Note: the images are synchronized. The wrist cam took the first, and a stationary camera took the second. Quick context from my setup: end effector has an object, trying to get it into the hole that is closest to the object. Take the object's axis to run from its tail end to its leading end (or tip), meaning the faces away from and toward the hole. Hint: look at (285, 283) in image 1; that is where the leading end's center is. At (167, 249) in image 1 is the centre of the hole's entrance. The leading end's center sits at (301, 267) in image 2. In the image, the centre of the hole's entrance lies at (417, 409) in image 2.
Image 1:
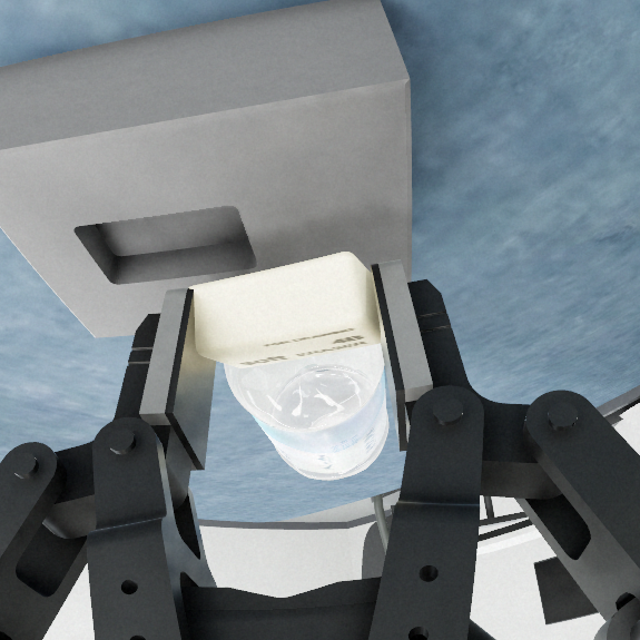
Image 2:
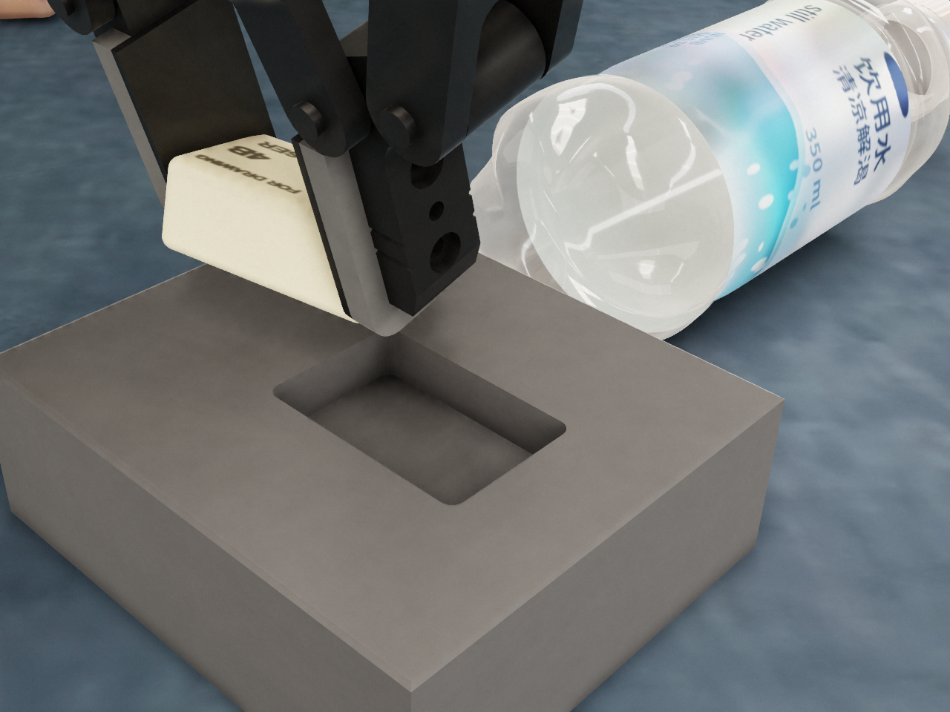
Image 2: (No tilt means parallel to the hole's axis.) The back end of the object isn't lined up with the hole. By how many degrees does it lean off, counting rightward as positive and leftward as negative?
+9.8°

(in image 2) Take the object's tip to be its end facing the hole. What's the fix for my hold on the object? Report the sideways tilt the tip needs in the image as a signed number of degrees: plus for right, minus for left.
9.8°

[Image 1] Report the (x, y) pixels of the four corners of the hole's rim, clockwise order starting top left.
(70, 227), (235, 204), (259, 267), (112, 285)

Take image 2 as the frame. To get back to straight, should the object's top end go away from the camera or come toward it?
Toward

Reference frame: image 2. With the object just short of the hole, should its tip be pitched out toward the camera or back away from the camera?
Back away from the camera

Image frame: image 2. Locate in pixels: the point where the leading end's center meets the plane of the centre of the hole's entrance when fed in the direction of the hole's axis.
(304, 336)

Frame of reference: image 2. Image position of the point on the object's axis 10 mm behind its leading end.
(308, 211)

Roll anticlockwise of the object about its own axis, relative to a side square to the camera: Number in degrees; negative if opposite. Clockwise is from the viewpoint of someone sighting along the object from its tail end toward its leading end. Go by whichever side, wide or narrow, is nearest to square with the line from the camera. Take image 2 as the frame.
-31.2

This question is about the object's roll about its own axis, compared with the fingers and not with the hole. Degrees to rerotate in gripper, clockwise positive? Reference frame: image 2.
+14.2°

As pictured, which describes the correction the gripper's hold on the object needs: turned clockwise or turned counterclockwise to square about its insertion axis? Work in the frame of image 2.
It needs to be turned clockwise.

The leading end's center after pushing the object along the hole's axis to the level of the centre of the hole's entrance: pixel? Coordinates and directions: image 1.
(281, 236)

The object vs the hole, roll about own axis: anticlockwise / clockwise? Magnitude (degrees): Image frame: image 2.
anticlockwise, 14.3°

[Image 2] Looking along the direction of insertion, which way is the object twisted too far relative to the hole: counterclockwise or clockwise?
counterclockwise

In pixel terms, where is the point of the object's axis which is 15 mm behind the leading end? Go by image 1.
(291, 345)

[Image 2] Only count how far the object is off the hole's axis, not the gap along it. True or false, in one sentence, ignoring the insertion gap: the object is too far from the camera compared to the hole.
True, it is too far from the camera.

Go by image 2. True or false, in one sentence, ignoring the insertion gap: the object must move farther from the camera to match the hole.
False, it must not move farther from the camera.

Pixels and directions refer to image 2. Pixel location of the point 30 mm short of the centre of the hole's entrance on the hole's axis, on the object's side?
(418, 244)

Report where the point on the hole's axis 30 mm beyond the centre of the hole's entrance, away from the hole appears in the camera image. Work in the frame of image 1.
(162, 357)
